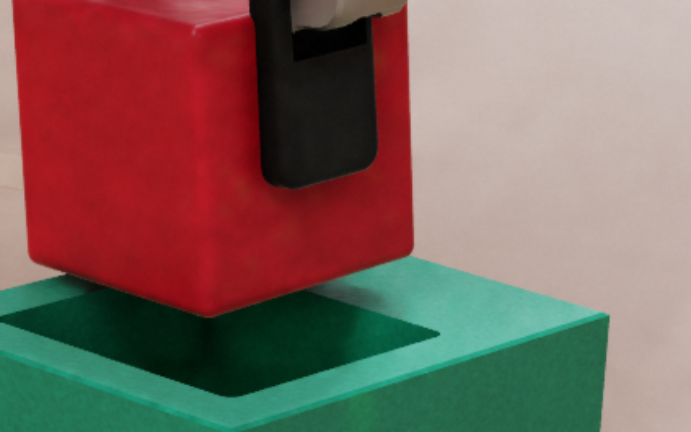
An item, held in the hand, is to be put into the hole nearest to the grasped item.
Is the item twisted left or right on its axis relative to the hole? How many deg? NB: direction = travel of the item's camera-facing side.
Left, 6.4°
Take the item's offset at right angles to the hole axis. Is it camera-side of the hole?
No.
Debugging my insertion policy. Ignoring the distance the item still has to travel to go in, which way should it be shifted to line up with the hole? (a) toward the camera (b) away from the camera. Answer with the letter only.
a
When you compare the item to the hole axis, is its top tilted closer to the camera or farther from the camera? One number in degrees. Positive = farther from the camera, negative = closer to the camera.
-0.9
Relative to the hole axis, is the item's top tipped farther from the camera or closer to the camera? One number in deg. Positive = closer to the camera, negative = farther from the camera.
0.9
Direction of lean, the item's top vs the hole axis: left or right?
Left
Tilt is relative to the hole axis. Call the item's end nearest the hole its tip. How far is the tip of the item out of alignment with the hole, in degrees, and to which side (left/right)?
5.2 degrees, right
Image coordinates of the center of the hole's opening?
(220, 326)
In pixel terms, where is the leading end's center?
(221, 261)
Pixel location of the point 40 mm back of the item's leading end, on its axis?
(211, 36)
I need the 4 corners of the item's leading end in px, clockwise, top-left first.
(24, 264), (234, 205), (418, 257), (207, 323)
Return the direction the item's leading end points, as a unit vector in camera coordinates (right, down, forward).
[0.02, 0.95, 0.32]
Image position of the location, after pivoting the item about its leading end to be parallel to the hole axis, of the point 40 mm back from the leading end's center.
(232, 35)
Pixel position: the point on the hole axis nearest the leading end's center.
(221, 301)
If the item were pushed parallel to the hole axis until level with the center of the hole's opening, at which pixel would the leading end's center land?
(220, 285)
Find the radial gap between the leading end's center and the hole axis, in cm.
2.36 cm
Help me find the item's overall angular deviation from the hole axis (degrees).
5.3°
